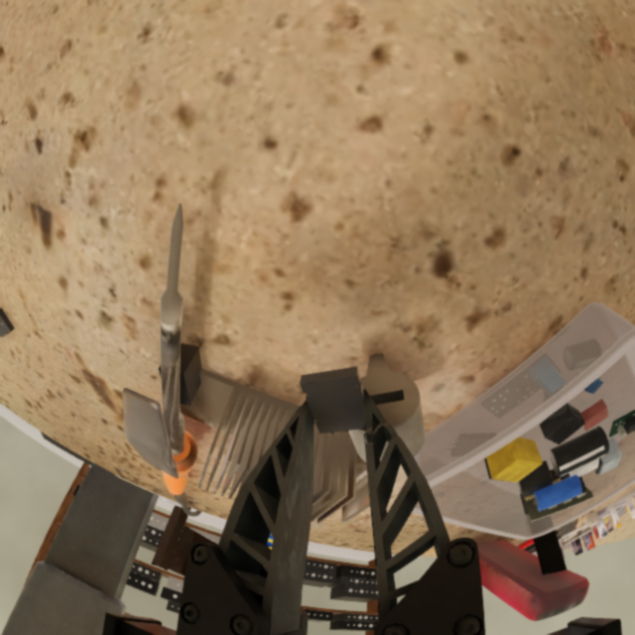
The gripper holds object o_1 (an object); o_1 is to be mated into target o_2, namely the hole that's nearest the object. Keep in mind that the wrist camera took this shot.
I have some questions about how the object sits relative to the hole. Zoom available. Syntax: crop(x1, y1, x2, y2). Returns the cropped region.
crop(270, 340, 450, 520)
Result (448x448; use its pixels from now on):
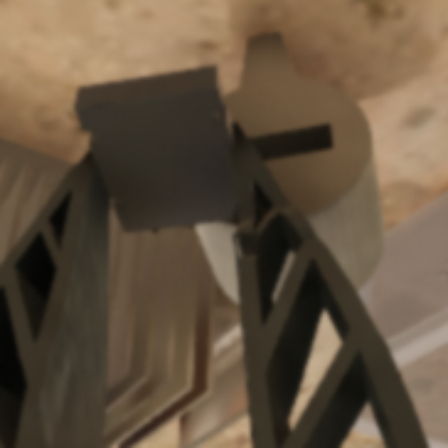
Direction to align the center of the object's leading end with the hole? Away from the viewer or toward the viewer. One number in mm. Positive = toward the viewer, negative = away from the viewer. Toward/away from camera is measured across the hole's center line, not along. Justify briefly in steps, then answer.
Leading end at (190, 227), hole at (271, 146)
Gap along the axis ≈ 0.5 mm
Pushed straight in, it lands at (190, 229)
Its miss has a component of 52.4 px toward the viewer
Scale that way ≈ 4.7 px/mm
Offset = 52.4 / 4.7 = 11.1 mm
So: -11.1
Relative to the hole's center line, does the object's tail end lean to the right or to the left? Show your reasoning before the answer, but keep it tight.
Leading end at (190, 227)
20 mm back along its center line: (159, 133)
If it were straight, that would be at (154, 142)
The difference has a component of 7.0 px to the right
At about 7.22 px/mm, that's 7.0 / 7.22 = 1.0 mm
Its tail end leans asin(1.0 / 20) = 3° that way, so its leading end points to the left
So: Right
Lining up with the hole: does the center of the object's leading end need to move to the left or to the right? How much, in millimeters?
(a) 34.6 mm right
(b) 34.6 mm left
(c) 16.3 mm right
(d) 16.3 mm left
c
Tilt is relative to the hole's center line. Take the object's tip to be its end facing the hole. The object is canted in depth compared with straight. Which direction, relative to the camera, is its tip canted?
Toward the camera
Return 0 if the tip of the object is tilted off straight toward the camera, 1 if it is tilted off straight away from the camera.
0
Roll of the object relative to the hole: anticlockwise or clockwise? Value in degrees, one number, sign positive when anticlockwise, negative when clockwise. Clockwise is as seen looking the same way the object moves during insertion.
1
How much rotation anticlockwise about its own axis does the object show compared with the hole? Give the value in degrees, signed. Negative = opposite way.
1
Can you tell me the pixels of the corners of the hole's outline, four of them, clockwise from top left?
(212, 144), (330, 123), (333, 148), (212, 169)
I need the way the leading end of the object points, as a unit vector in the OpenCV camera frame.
[0.26, 0.86, 0.43]
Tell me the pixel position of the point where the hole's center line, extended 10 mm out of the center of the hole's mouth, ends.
(260, 104)
